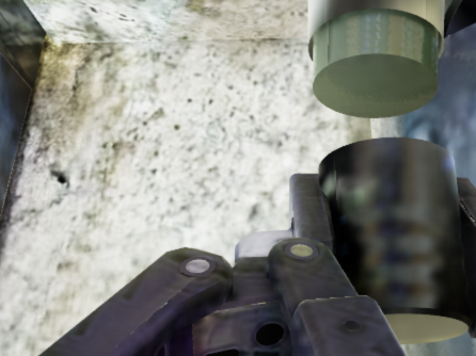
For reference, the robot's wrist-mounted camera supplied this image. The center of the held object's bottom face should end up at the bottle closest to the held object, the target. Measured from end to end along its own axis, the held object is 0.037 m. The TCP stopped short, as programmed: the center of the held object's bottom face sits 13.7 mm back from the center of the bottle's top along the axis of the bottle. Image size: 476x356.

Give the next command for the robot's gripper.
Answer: Tilt the held object's back end 4 deg left, pivoting on its leading end. Shift the held object 2.5 mm left and 12.9 mm towards the camera. Then slide it straight on.
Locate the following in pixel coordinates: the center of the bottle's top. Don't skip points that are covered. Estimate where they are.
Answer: (374, 88)
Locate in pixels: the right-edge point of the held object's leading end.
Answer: (453, 165)
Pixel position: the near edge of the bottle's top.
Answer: (374, 53)
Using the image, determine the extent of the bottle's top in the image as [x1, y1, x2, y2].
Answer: [312, 53, 438, 118]
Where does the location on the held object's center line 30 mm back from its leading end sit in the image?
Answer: (393, 295)
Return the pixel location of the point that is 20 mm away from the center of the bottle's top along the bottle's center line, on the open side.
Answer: (373, 170)
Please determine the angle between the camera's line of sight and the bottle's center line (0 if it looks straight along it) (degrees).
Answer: 59 deg
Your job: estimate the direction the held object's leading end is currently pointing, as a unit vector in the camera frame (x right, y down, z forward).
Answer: [0.02, -0.90, 0.43]
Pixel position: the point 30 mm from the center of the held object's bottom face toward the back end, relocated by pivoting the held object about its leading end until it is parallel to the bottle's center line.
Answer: (384, 296)
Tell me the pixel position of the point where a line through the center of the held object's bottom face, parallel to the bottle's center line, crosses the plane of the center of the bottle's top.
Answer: (385, 116)
